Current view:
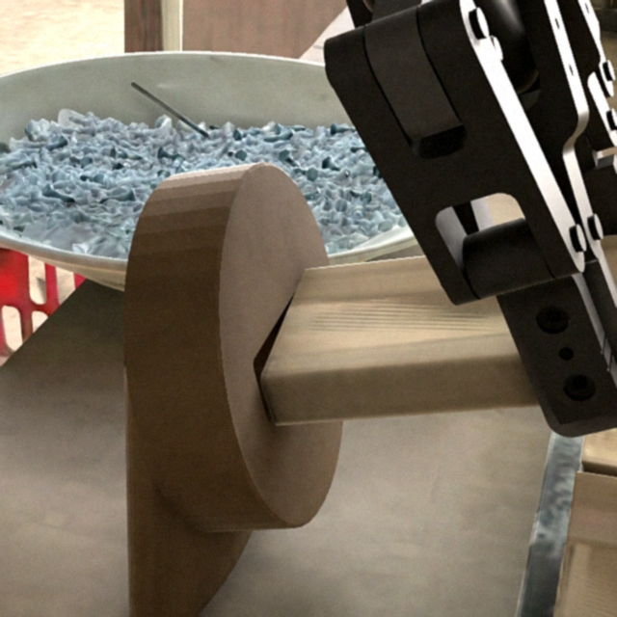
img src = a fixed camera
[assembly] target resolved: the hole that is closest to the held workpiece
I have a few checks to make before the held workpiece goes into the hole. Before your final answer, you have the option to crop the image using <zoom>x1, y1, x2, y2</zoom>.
<zoom>170, 130, 520, 480</zoom>
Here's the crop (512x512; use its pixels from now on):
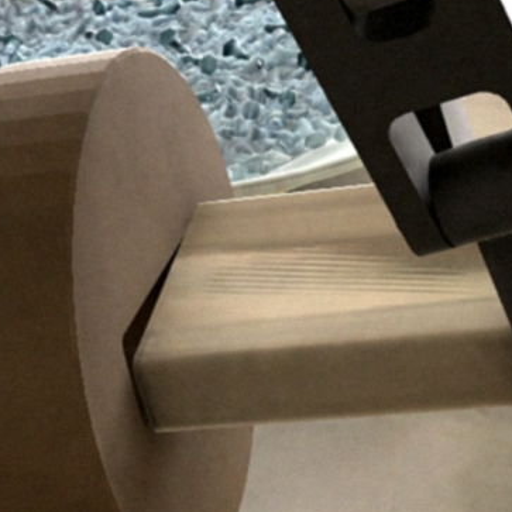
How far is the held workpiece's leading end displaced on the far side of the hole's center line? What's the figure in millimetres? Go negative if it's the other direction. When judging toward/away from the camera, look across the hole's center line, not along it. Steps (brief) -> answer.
Leading end at (176, 312), hole at (174, 312)
Gap along the axis ≈ 0.2 mm
Pushed straight in, it lands at (175, 312)
Its miss has a component of 1.1 px farther from the camera
Scale that way ≈ 2.07 px/mm
Offset = 1.1 / 2.07 = 0.5 mm
Answer: 0.5
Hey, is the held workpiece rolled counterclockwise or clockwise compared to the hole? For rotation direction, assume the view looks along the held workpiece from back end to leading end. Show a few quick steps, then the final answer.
Across its leading end, its midline runs from (165, 277) to (187, 347)
Matched to the hole, that would run from (166, 274) to (186, 350)
So it's rolled about 8° counterclockwise
Answer: counterclockwise
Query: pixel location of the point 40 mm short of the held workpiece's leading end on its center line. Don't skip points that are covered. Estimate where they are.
(417, 290)
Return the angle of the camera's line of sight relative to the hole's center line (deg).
70°
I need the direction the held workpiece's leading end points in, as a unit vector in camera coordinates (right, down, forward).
[-0.94, 0.10, 0.32]
